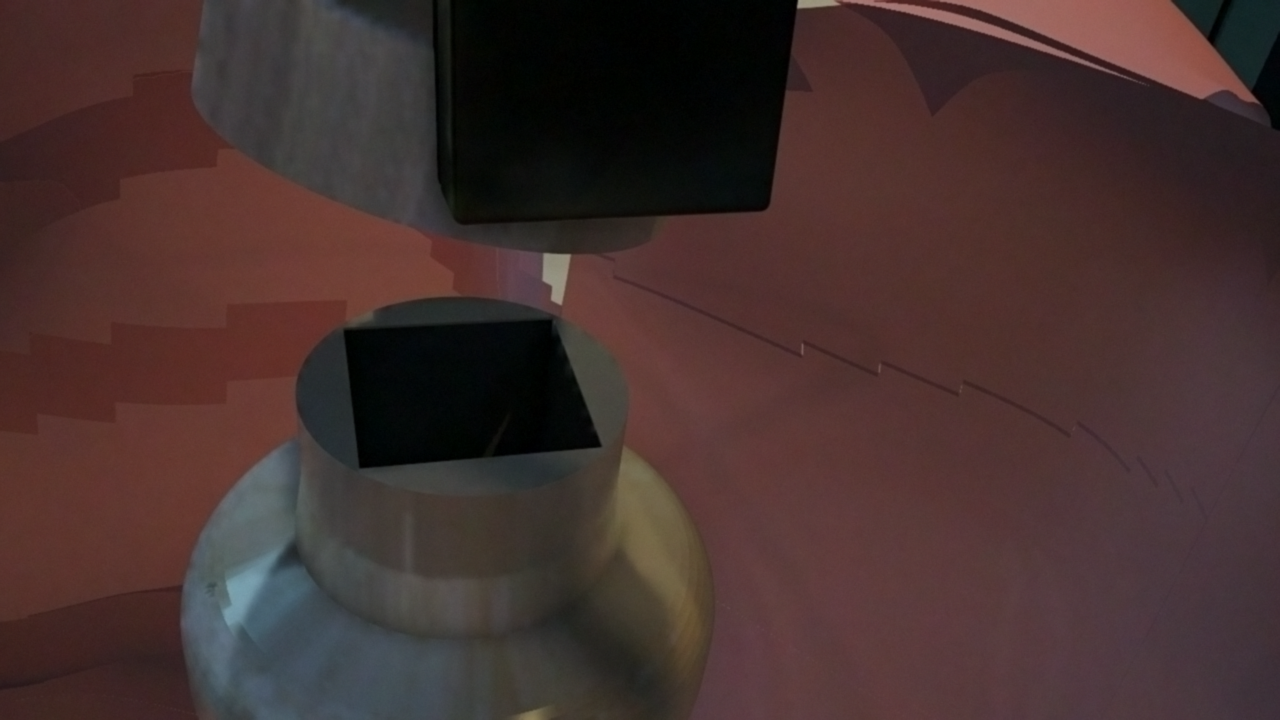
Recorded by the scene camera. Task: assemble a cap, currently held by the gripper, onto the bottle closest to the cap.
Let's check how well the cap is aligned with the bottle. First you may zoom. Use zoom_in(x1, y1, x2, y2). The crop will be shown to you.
zoom_in(260, 0, 960, 700)
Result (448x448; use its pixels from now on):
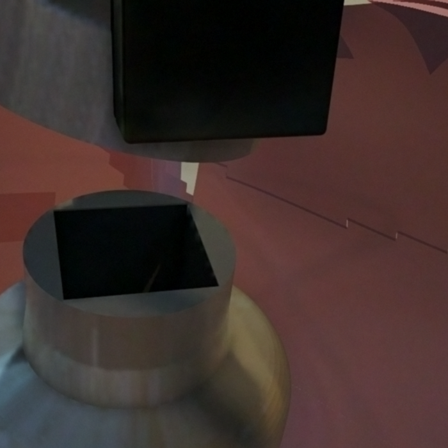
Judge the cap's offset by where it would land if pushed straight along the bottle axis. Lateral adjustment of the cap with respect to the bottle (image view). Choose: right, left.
Right
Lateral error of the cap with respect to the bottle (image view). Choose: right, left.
Left
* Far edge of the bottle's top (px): (132, 189)
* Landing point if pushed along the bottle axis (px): (115, 237)
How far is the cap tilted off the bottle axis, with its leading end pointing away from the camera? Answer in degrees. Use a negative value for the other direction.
-6
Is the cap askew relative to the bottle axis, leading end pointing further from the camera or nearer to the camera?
Nearer
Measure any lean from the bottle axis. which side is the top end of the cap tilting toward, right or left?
right
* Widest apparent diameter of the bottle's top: 214 px
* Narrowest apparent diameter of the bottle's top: 126 px
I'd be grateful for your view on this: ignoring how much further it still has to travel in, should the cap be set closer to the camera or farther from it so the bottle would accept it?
closer
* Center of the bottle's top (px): (132, 245)
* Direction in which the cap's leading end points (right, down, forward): [-0.32, 0.84, 0.43]
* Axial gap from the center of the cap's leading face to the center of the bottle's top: 23.1 mm
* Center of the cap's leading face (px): (117, 91)
